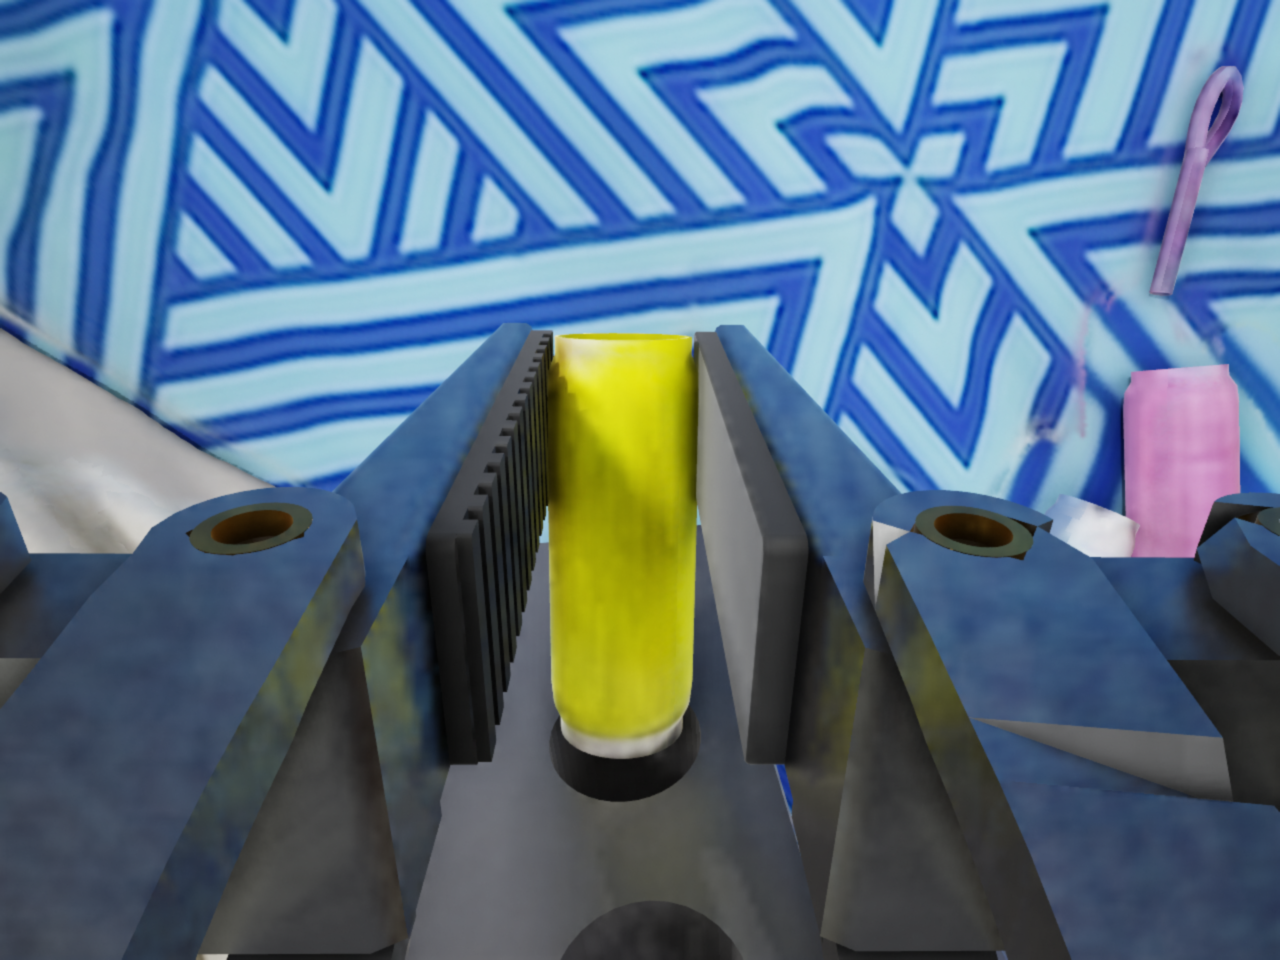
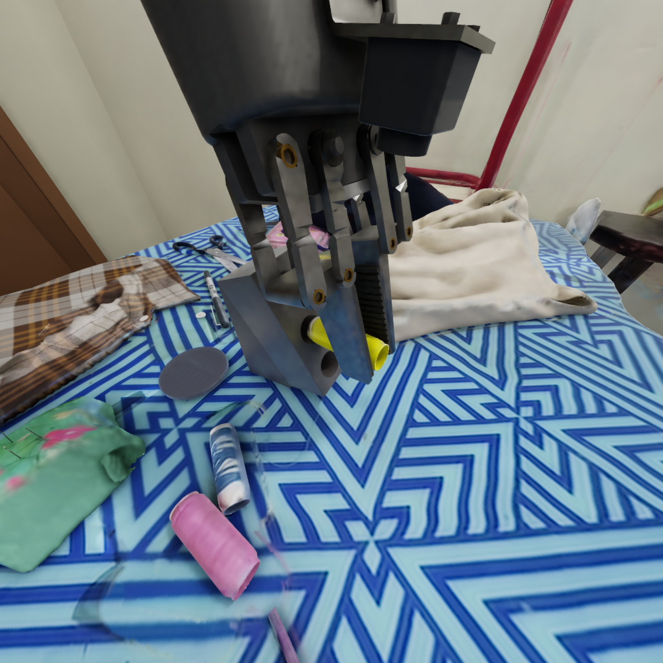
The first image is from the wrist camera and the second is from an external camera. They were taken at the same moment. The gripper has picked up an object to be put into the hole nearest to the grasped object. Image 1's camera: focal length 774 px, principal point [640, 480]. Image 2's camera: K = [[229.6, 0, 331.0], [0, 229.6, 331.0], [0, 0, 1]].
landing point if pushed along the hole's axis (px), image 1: [624, 746]
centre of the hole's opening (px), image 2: [311, 329]
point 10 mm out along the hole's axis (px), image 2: [321, 330]
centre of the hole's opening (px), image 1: [624, 736]

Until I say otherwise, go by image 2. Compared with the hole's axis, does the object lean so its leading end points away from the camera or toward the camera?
toward

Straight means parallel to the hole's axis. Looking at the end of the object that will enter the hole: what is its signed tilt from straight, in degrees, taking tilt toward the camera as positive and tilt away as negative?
6°

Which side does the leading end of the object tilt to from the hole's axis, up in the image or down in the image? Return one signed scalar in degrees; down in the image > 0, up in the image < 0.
-16
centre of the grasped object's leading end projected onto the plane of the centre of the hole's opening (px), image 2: [310, 327]
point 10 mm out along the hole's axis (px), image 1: [619, 689]
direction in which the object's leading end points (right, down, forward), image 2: [-0.77, -0.34, 0.54]
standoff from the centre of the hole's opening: 5.0 mm

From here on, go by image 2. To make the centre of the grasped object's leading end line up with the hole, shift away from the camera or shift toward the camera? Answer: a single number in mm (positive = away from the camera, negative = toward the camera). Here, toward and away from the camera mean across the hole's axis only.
1.2

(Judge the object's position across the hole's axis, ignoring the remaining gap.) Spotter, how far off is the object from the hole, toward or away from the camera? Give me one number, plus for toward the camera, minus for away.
+1.2 mm
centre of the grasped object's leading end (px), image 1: [621, 723]
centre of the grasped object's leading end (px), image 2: [315, 327]
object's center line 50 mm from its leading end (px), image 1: [623, 390]

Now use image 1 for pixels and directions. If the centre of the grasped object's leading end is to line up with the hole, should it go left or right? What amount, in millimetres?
right, 0.2 mm
